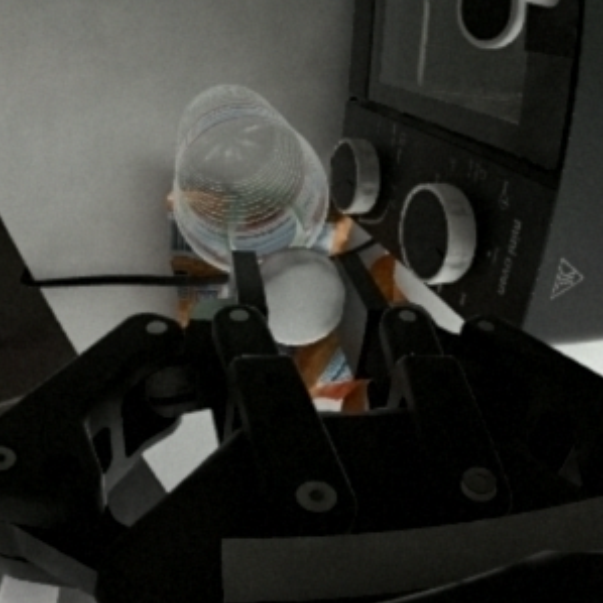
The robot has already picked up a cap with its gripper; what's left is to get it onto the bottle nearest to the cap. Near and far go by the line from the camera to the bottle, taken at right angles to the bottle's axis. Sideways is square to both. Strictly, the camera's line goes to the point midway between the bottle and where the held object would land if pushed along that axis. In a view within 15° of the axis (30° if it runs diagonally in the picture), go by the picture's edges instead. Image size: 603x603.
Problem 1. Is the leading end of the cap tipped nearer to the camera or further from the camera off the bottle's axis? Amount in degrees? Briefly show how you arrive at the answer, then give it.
If it were straight, the cap would be seen about 30° from end-on
It's seen about 30° from end-on
Its tail end leans 30 - 30 = 0°
Answer: 0 degrees
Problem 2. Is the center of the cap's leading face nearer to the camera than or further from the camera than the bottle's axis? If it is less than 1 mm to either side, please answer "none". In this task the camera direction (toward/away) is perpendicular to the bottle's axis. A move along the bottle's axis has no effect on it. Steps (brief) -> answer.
Leading end at [294, 288], bottle at [263, 231]
Gap along the axis ≈ 28.6 mm
Pushed straight on, it lands at [279, 249]
Its miss has a component of 23.1 px further from the camera
Scale that way ≈ 2.69 px/mm
Offset = 23.1 / 2.69 = 8.6 mm
Answer: Further
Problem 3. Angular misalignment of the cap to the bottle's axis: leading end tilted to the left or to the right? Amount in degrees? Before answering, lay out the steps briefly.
Leading end at [294, 288]
10 mm back along its center line: [300, 305]
If it were straight, that would be at [301, 304]
The difference has a component of 0.8 px to the left
At about 3.57 px/mm, that's 0.8 / 3.57 = 0.2 mm
Its tail end leans asin(0.2 / 10) = 1° that way, so its leading end points to the right
Answer: Right, 1 degree
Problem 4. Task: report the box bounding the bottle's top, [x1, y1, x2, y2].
[222, 191, 304, 268]
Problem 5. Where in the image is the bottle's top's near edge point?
[249, 194]
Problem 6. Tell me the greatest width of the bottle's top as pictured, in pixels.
83 px
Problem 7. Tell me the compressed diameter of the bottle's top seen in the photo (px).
75 px
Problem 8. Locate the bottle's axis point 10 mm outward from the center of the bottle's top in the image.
[268, 242]
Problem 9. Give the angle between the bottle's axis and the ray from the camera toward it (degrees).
23 degrees
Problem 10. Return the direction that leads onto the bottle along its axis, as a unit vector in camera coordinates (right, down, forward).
[-0.02, -0.32, 0.95]
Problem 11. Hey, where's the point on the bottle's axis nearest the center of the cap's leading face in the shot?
[276, 267]
